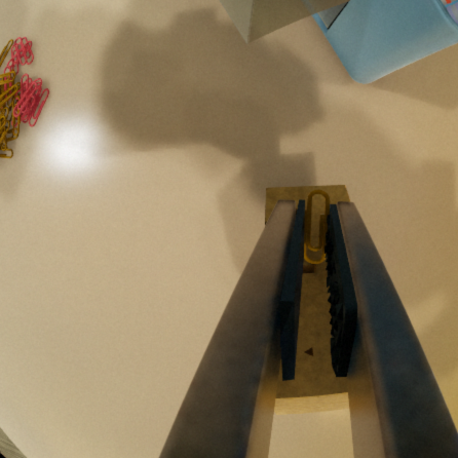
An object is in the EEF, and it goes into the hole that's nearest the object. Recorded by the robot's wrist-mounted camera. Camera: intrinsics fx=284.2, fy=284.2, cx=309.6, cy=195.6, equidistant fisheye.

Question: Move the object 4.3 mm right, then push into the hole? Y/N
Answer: No. That move goes the wrong way. Tilt the object's tail end 11° toward the camera, pivoting on its leading end. Turn it 16° counterclockwise, as seen from its tail end. Shift the object 4.3 mm left. Then guide it straight in.

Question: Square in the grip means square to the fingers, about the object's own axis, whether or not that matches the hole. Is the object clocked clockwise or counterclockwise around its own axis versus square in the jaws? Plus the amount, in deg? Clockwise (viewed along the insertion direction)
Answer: Clockwise, 9°
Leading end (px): (313, 263)
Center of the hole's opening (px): (301, 269)
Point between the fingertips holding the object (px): (315, 228)
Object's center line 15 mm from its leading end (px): (315, 229)
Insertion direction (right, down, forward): [-0.03, 0.77, 0.64]
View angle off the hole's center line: 36°
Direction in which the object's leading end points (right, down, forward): [-0.02, 0.88, 0.47]
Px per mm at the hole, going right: 2.8
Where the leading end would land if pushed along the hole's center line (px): (313, 268)
